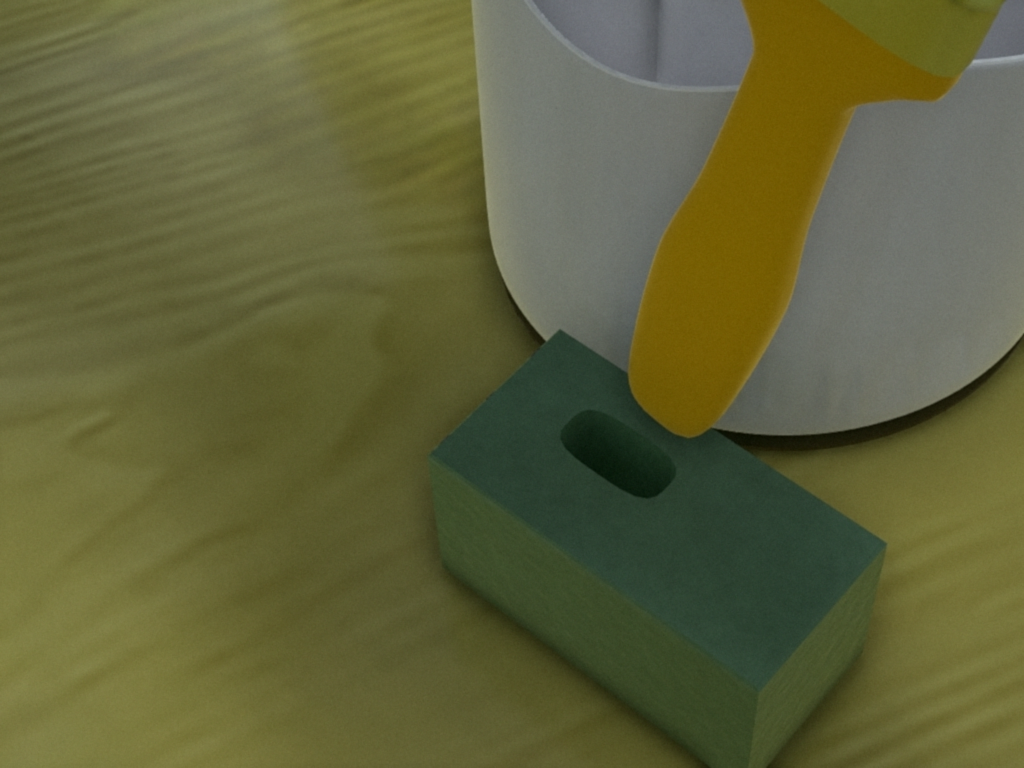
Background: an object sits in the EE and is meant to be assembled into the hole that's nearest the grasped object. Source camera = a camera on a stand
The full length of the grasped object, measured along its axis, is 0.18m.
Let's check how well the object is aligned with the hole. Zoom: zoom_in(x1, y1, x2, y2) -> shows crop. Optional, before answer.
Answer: zoom_in(360, 80, 900, 620)
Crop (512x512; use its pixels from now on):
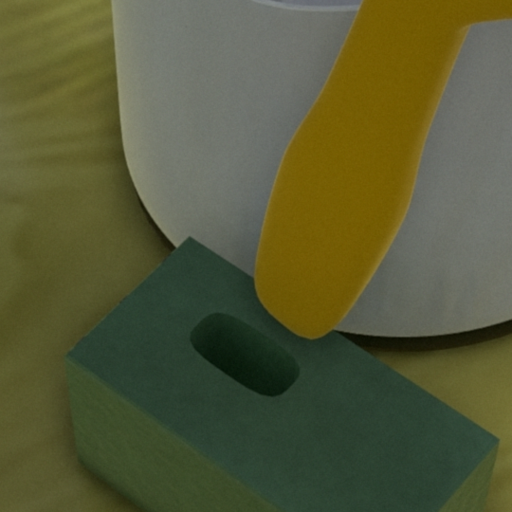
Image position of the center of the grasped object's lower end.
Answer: [289, 316]
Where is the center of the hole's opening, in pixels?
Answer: [244, 353]
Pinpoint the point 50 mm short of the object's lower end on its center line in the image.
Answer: [348, 174]
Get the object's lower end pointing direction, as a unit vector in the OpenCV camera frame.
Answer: [-0.12, 0.47, 0.87]
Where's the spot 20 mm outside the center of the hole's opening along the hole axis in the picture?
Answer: [245, 291]
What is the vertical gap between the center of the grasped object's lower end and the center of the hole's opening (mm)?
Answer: 7.3 mm
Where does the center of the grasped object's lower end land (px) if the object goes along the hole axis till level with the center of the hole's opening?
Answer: [288, 338]
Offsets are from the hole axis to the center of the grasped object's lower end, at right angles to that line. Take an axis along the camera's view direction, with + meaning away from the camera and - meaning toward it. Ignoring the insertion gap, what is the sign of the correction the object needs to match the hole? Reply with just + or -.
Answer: -
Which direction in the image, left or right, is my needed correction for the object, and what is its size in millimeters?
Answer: Left, 8.1 mm
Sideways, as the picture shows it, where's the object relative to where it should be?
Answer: Too far right
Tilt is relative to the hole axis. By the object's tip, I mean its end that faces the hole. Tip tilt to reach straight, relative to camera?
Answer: 7° toward the camera.
